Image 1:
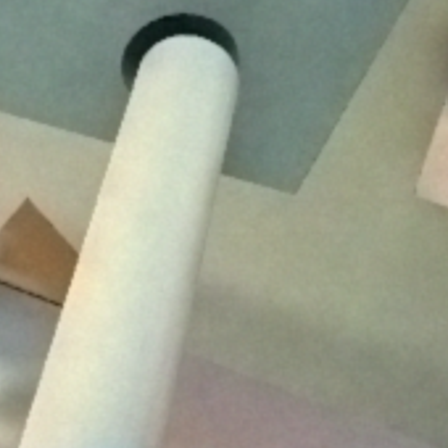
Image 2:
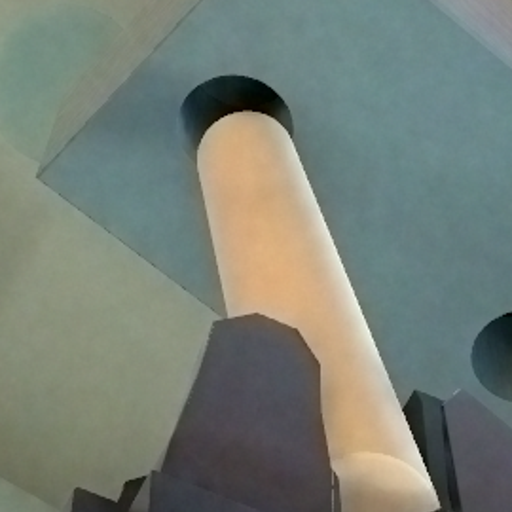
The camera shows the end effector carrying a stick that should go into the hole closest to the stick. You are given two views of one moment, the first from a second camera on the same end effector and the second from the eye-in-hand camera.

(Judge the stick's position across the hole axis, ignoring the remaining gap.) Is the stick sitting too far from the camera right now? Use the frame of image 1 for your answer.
No
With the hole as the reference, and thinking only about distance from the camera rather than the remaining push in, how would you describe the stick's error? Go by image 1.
Closer to the camera than the target
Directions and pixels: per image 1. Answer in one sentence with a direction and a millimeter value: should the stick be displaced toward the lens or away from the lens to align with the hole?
It should be displaced 2.3 mm away from the lens.
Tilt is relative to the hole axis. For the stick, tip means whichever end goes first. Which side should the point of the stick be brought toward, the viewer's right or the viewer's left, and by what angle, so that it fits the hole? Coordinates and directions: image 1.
The viewer's left, 12.0°
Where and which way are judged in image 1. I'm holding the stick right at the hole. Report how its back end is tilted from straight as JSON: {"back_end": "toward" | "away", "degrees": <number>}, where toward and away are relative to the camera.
{"back_end": "toward", "degrees": 6.6}
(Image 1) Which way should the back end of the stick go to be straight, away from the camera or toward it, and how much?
Away from the camera, 6.6 degrees.
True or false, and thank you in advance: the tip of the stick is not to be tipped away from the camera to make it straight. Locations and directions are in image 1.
True
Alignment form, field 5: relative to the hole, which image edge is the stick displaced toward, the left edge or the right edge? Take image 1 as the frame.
Right edge
